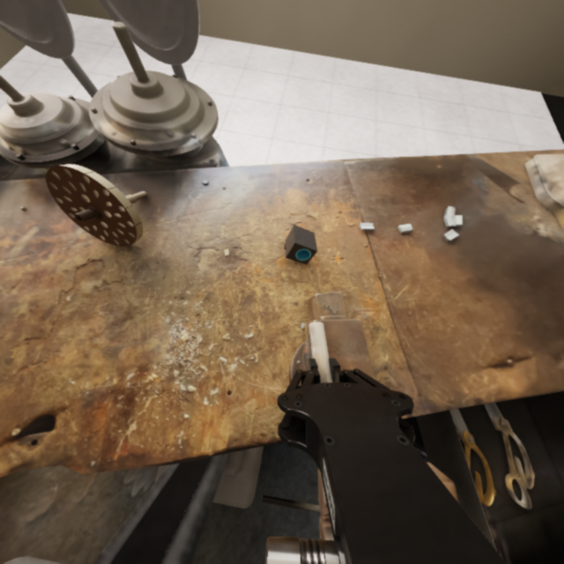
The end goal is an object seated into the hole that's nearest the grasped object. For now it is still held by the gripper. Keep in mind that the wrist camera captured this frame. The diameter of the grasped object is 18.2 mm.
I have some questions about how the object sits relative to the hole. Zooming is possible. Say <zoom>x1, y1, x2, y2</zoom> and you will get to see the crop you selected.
<zoom>220, 220, 420, 420</zoom>
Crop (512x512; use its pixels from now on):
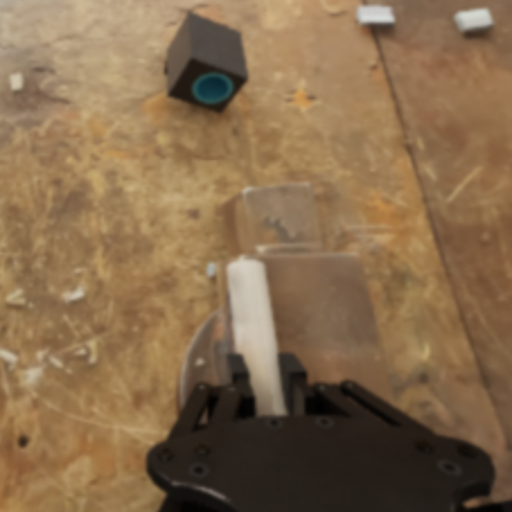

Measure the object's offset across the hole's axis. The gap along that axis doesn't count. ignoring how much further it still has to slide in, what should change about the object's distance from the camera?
make it closer

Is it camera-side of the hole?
No.
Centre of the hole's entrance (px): [212, 88]
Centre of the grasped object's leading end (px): [245, 265]
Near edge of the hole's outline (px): [210, 76]
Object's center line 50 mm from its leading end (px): [260, 380]
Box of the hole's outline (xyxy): [196, 76, 229, 100]
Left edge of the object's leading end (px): [226, 267]
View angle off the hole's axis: 43°
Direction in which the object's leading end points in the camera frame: [-0.01, -0.83, 0.55]
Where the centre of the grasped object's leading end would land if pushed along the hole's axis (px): [225, 101]
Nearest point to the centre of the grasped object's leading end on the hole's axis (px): [228, 255]
